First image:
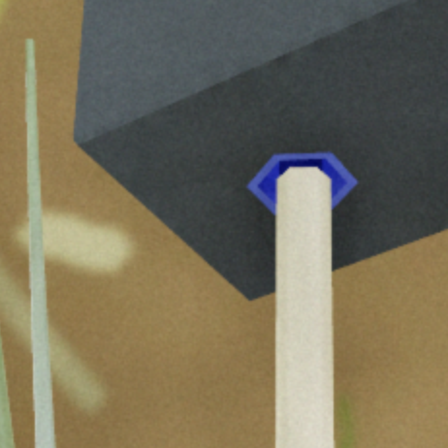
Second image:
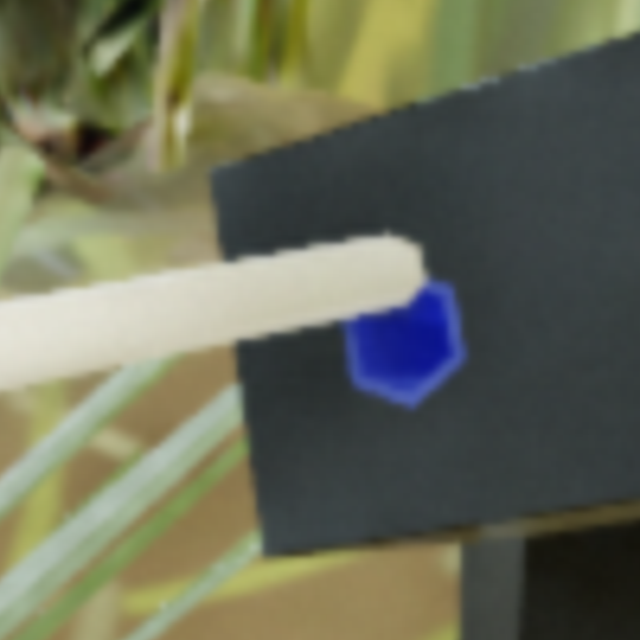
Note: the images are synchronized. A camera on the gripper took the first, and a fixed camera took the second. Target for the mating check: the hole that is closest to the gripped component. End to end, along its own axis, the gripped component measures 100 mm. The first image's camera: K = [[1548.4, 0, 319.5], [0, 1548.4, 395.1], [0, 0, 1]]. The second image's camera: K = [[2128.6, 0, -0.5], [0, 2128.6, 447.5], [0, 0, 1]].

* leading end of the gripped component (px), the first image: (303, 179)
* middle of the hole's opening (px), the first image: (302, 184)
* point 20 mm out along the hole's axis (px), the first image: (306, 365)
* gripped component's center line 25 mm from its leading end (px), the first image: (304, 443)
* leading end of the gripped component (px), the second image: (397, 269)
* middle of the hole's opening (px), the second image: (402, 337)
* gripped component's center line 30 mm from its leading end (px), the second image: (78, 331)
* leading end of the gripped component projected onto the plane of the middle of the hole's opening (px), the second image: (424, 272)
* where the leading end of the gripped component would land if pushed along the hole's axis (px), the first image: (302, 150)

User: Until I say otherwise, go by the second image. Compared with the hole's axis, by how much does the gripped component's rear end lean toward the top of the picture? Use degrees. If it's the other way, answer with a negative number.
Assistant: -9.3

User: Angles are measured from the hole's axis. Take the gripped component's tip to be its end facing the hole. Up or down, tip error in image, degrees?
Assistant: Up 9.3°

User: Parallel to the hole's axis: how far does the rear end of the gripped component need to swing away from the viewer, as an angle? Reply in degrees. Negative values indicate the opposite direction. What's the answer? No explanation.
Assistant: -3.4

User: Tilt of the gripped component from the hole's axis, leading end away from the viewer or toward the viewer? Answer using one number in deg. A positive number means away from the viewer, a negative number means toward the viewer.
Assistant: -3.4

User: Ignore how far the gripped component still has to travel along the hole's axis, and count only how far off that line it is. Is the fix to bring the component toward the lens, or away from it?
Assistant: Away from the lens, 1.4 mm.
